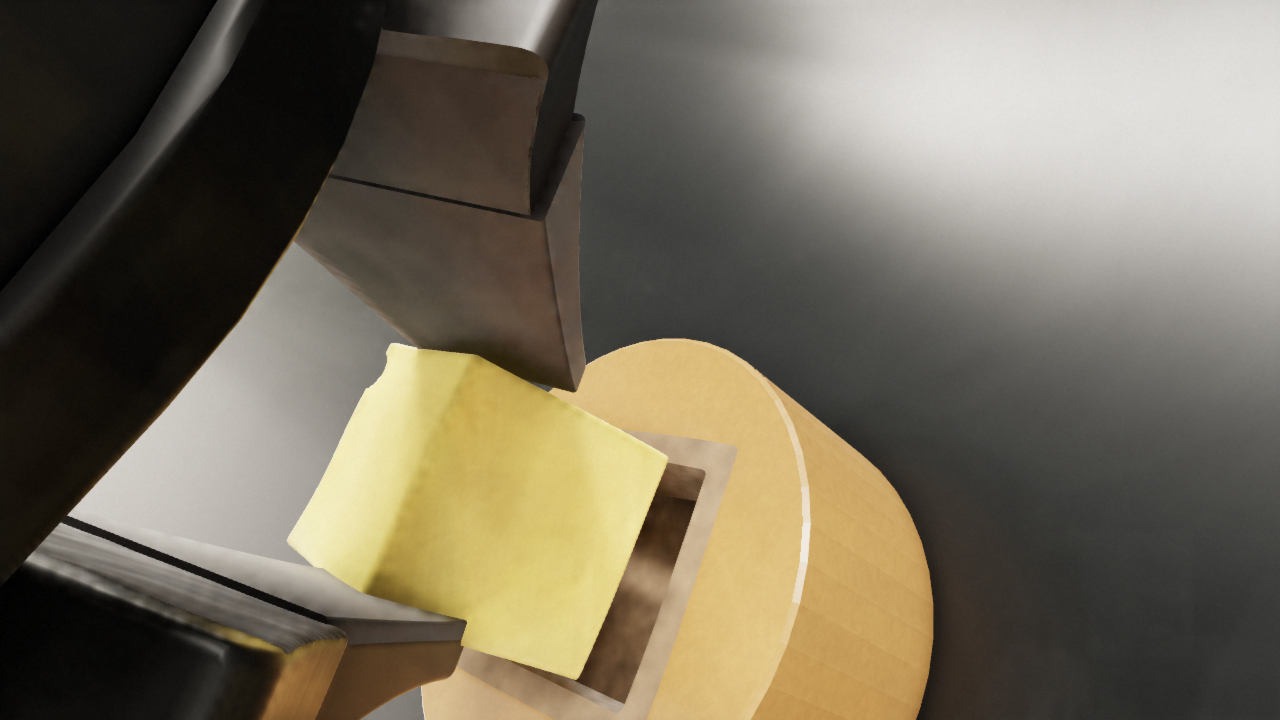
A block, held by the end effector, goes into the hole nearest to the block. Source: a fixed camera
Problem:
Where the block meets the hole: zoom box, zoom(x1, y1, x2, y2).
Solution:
zoom(330, 180, 870, 720)
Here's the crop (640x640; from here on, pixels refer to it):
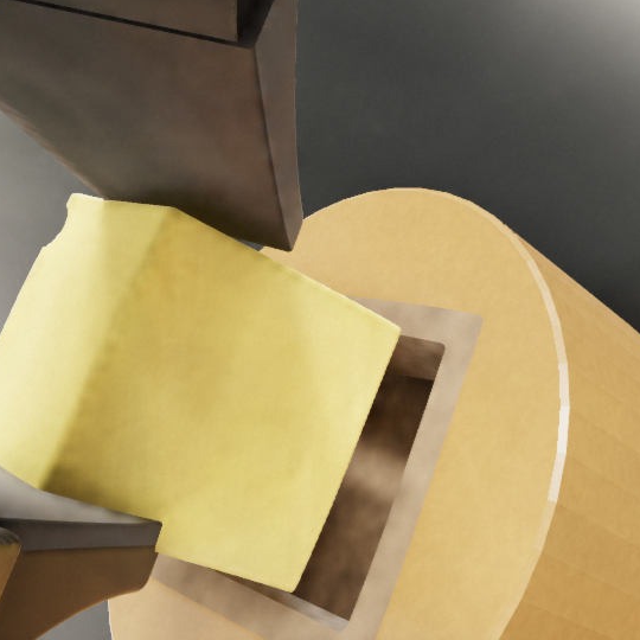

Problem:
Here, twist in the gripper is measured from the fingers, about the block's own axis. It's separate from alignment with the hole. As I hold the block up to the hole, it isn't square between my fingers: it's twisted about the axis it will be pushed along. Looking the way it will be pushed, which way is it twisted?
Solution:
Clockwise

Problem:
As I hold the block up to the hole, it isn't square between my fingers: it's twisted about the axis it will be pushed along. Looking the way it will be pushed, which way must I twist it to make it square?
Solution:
Counterclockwise

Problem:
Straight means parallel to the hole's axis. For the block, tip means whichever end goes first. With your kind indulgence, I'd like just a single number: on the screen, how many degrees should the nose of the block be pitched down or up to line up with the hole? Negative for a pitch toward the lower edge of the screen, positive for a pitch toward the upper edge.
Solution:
-2.1°

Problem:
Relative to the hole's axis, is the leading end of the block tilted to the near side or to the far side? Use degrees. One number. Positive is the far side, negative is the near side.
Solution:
-6.1

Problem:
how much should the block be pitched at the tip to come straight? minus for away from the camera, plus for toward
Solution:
-6.1°

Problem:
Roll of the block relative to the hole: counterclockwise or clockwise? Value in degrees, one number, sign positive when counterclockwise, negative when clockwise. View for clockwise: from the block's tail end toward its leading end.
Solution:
-5.0

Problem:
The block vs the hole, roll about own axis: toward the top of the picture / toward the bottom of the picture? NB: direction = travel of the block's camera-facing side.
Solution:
Down

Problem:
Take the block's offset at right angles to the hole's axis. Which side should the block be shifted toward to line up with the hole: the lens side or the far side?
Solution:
the lens side

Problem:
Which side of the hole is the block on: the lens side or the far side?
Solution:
the far side
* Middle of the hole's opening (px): (302, 452)
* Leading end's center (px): (281, 426)
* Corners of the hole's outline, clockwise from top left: (269, 314), (450, 341), (346, 635), (170, 551)
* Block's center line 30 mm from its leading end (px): (83, 341)
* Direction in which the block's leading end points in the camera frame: [0.72, 0.44, 0.53]
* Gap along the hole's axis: 4 mm
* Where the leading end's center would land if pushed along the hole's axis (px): (303, 437)
